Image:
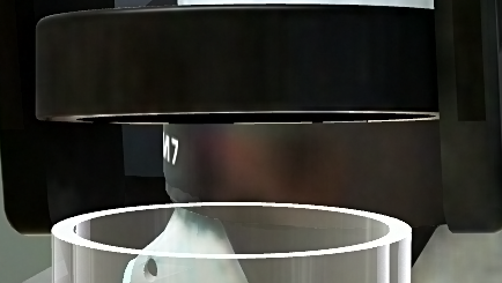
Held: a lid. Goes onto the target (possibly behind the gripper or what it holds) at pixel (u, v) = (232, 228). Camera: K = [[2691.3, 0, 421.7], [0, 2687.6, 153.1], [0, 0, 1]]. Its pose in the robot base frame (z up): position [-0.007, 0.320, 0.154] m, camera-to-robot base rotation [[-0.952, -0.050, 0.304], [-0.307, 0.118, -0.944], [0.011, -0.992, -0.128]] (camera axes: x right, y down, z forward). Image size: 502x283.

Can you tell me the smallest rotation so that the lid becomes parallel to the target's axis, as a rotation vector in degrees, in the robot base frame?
[-7, -4, 0]
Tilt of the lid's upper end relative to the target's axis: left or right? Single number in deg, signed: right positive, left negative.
-1
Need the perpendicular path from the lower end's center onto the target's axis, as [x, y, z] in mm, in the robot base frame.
[0.2, 6.8, 0.0]
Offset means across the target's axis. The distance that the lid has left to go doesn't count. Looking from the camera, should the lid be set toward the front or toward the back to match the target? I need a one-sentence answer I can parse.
It should be set toward the front.
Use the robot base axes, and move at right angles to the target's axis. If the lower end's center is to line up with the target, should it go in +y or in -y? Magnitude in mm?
+y, 6.8 mm
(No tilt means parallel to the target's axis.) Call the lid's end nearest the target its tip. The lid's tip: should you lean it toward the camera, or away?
away
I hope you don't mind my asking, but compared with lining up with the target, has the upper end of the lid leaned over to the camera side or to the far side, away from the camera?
Far side
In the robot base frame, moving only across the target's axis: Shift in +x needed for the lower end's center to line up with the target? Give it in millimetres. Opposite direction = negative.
+0.2
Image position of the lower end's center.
[256, 118]
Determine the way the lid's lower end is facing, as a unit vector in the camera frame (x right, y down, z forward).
[0.01, 1.00, -0.01]
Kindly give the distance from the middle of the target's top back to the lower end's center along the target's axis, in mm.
11.8 mm
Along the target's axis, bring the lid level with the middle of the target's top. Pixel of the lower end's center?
[256, 219]
